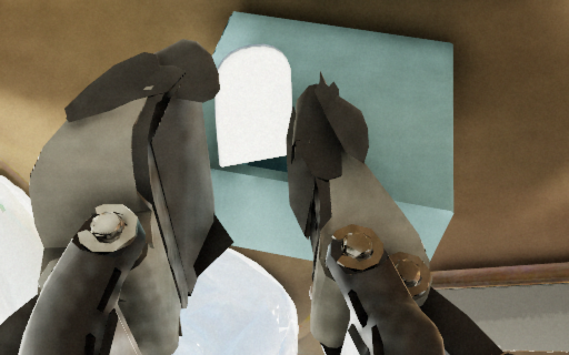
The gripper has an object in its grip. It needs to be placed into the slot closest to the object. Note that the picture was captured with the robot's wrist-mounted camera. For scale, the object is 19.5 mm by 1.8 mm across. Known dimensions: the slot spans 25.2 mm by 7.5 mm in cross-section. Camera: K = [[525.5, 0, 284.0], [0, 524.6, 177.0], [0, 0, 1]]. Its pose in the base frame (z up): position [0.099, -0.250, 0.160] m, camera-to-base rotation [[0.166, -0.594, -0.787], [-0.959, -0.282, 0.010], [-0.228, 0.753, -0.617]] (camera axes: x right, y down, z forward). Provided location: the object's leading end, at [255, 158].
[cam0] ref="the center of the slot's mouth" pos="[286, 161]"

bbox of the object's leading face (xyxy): [219, 150, 290, 167]
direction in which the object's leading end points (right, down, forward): [-0.03, 0.64, 0.77]
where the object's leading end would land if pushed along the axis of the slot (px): [255, 162]
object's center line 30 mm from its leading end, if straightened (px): [253, 72]

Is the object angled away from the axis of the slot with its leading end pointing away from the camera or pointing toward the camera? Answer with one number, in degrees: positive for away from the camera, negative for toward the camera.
-1

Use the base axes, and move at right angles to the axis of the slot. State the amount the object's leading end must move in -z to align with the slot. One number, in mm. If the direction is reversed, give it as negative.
2.6

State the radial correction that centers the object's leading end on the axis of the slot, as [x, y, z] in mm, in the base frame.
[1.1, -8.1, -2.6]

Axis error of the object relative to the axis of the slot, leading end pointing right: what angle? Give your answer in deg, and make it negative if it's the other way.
0

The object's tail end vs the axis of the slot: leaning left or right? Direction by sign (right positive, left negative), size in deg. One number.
0

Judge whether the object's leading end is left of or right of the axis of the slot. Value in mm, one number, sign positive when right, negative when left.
-8.5

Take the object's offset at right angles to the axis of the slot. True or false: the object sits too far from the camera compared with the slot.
False

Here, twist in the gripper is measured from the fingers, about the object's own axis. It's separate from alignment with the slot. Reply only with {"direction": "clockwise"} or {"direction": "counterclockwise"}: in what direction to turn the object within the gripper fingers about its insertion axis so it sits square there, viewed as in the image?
{"direction": "clockwise"}

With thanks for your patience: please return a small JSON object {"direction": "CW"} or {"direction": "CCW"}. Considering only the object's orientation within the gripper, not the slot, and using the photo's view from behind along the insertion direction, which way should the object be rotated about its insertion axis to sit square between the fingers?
{"direction": "CW"}

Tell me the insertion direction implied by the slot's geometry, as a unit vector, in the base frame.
[-0.99, -0.14, 0.00]

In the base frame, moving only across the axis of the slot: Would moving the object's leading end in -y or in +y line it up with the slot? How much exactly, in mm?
-y, 8.1 mm

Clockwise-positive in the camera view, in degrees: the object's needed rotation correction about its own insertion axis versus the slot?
26°

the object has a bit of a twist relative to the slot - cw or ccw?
ccw
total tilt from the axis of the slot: 1°
